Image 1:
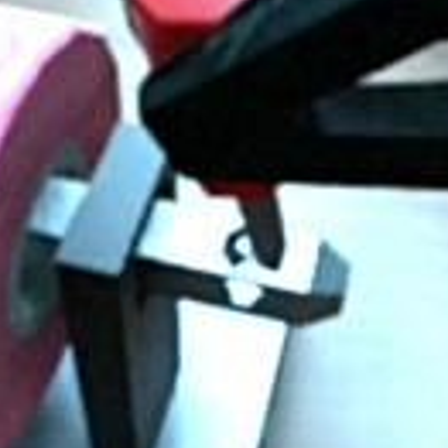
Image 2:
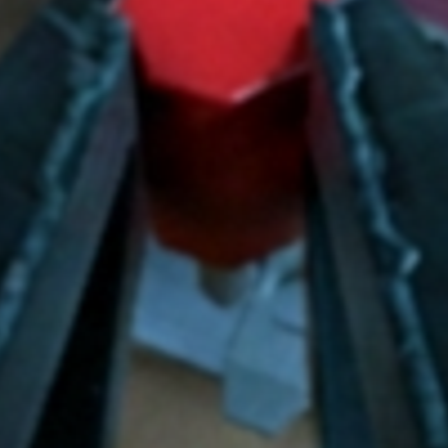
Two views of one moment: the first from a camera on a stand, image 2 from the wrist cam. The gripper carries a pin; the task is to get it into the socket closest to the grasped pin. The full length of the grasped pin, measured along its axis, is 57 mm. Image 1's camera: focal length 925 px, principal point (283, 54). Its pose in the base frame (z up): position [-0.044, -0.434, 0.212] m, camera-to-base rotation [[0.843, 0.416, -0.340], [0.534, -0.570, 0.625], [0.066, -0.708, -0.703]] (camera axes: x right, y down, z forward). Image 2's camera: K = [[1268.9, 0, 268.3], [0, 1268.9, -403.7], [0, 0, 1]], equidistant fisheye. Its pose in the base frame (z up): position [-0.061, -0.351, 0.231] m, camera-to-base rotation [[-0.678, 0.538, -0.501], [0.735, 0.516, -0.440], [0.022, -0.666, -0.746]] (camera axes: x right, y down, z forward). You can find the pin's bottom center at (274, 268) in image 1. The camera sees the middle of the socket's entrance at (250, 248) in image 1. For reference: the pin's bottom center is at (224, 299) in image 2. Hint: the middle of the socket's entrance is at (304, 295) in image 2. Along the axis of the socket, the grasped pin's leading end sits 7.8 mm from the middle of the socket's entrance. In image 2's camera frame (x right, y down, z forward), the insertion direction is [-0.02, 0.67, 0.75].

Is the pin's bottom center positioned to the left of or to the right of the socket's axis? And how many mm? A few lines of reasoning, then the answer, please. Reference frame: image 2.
Bottom at (224, 299), socket at (304, 295)
Gap along the axis ≈ 7.8 mm
Pushed straight in, it lands at (225, 311)
Its miss has a component of 79.3 px to the left
Scale that way ≈ 9.17 px/mm
Offset = 79.3 / 9.17 = 8.6 mm
Answer: 8.6 mm left

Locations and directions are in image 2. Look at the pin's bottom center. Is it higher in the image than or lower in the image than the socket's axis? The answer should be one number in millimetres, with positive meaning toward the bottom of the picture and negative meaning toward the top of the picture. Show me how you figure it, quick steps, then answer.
Bottom at (224, 299), socket at (304, 295)
Gap along the axis ≈ 7.8 mm
Pushed straight in, it lands at (225, 311)
Its miss has a component of 15.9 px toward the bottom of the picture
Scale that way ≈ 8.57 px/mm
Offset = 15.9 / 8.57 = 1.9 mm
Answer: 1.9

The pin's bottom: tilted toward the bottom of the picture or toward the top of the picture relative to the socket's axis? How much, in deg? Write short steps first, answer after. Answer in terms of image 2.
Bottom at (224, 299)
50 mm back along its center line: (227, 55)
If it were straight, that would be at (218, 175)
The difference has a component of 123.6 px toward the top of the picture
At about 13.24 px/mm, that's 123.6 / 13.24 = 9.3 mm
Its tail end leans asin(9.3 / 50) = 11° that way, so its bottom points toward the bottom of the picture
Answer: 11° down

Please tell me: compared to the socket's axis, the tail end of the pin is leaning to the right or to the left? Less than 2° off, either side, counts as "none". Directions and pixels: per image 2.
none
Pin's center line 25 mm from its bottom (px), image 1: (248, 163)
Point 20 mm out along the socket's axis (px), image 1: (256, 169)
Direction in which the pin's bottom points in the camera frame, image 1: [0.12, 0.69, 0.72]
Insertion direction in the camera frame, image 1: [-0.07, 0.71, 0.70]
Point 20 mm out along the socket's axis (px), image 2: (314, 260)
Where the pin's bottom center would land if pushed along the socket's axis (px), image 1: (271, 296)
